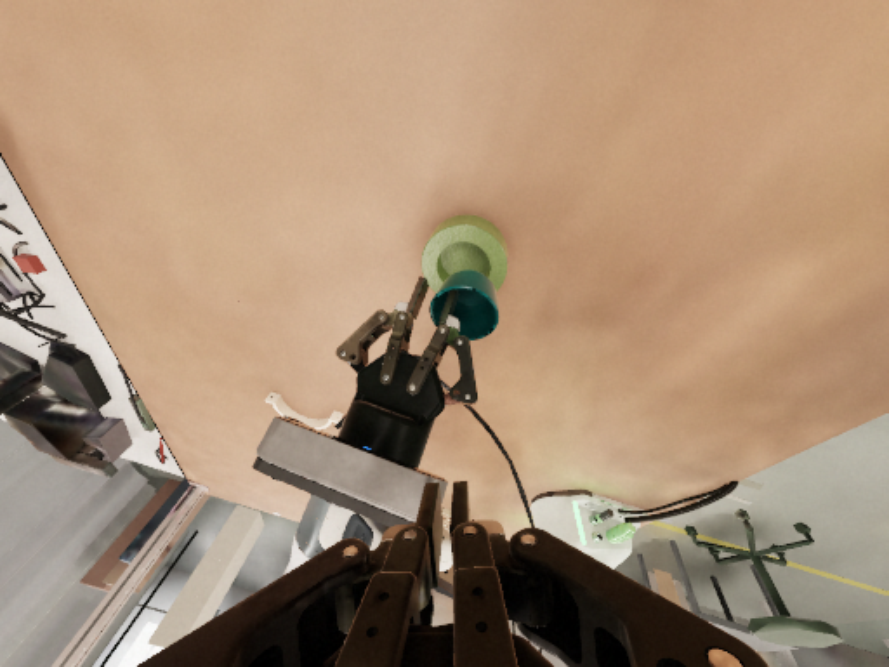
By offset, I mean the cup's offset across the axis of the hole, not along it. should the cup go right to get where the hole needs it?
no
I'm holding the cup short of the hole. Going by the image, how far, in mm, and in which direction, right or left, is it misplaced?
12 mm, right
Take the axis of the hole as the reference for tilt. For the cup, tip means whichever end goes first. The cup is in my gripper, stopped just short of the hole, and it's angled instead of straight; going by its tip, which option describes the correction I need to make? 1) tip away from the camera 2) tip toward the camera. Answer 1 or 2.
1
